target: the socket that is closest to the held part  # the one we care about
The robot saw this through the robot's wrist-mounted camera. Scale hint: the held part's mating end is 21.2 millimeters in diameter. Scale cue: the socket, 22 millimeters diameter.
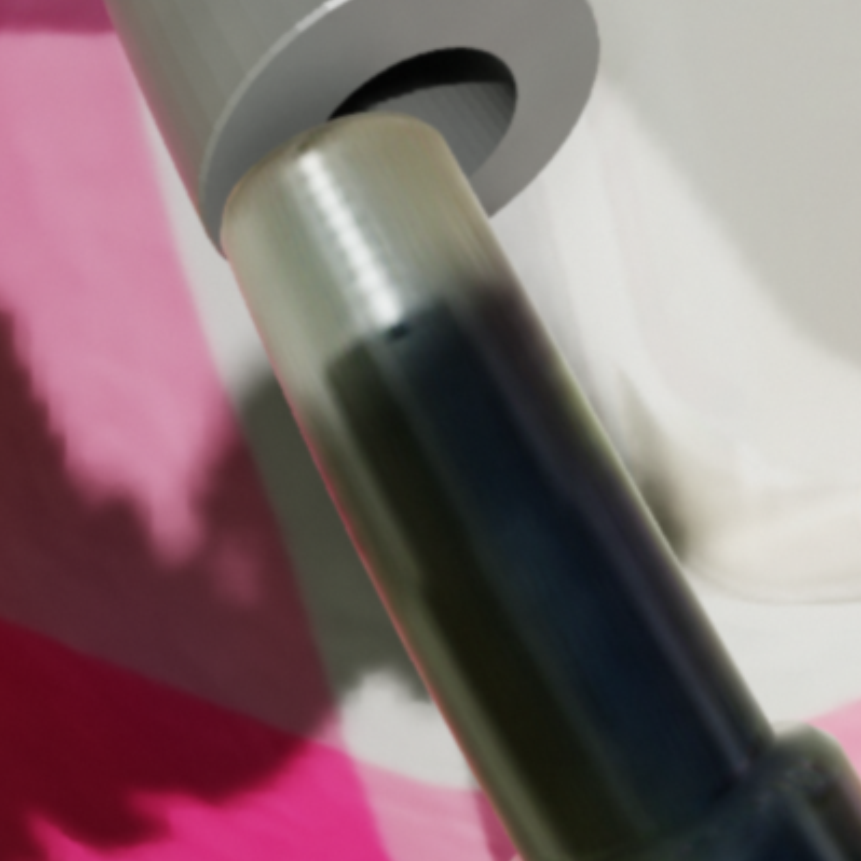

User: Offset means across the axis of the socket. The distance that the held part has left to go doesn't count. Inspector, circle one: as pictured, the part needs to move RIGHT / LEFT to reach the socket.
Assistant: Right
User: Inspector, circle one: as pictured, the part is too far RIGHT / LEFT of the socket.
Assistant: Left
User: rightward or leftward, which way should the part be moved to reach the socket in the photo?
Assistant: rightward
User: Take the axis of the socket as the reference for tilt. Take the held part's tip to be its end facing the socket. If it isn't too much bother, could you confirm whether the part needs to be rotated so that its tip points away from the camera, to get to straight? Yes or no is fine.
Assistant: Yes
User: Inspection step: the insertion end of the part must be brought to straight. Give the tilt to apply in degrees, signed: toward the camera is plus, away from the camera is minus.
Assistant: -7°
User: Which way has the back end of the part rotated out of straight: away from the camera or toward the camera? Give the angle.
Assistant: Away from the camera, 7°
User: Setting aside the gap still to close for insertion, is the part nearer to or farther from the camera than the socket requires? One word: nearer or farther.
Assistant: nearer
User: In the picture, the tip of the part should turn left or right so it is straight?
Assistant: left
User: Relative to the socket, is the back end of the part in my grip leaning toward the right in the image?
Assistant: No
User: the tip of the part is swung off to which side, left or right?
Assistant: right
